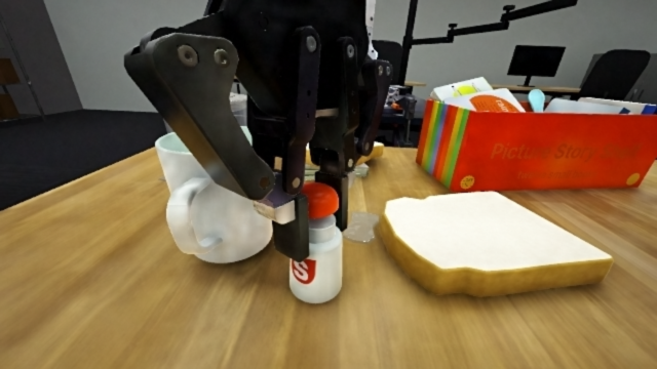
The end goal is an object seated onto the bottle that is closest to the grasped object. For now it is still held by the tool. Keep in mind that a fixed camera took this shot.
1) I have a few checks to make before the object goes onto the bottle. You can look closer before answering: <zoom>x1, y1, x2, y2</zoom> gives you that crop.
<zoom>260, 140, 370, 250</zoom>
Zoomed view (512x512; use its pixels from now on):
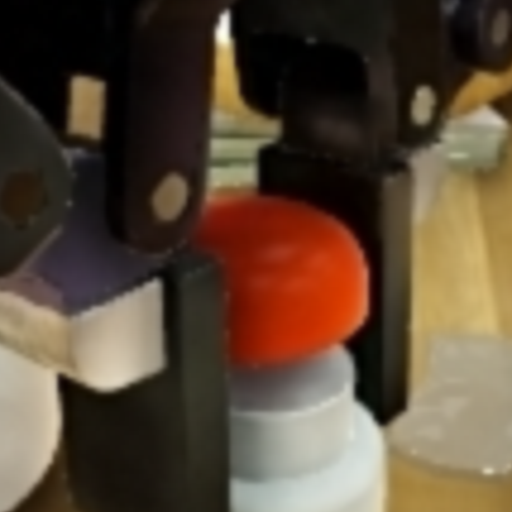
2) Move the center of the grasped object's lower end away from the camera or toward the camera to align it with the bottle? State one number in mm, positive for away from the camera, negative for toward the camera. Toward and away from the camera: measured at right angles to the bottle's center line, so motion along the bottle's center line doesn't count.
-2
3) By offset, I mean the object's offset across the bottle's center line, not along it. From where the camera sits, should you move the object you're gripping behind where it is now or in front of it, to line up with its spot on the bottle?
In front
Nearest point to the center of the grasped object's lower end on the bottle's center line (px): x=267, y=315
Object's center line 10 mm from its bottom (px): x=246, y=232
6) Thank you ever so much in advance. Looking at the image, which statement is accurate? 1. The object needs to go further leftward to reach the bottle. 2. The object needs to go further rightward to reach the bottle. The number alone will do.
2
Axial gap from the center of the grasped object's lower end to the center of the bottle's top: 7 mm
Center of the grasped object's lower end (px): x=248, y=306
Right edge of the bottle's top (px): x=356, y=363
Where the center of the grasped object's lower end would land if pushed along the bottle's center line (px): x=247, y=352
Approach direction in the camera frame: [-0.04, 0.90, 0.42]
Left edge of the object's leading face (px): x=126, y=307
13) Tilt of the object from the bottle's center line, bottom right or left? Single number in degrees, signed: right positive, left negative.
1
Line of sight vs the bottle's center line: 57°
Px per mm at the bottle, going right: 8.0
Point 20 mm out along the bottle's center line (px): x=269, y=217
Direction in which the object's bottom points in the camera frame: [-0.01, 0.92, 0.38]
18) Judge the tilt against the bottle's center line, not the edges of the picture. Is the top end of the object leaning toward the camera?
No
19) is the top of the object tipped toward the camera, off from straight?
no
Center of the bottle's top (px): x=267, y=362
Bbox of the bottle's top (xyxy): [177, 317, 355, 414]
